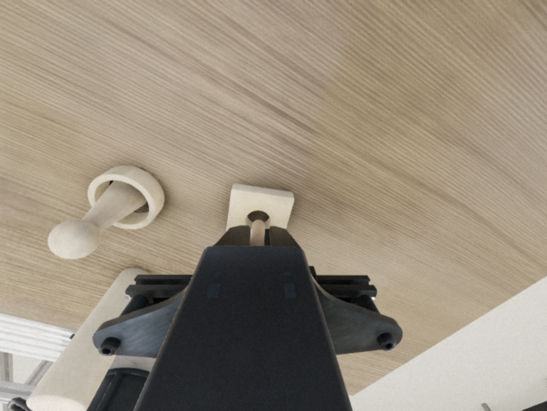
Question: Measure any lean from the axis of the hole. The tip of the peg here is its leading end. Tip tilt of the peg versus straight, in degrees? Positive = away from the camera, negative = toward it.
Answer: +8.0°

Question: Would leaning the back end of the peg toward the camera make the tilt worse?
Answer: Yes

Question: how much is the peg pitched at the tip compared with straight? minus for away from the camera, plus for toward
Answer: -8.0°

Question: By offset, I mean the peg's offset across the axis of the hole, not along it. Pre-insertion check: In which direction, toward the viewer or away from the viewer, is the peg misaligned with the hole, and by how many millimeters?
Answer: Away from the viewer, 2 mm

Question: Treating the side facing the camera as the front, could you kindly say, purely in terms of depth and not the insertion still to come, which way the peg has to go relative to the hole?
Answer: Toward the front

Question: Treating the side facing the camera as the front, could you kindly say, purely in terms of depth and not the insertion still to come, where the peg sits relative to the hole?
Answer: Behind it
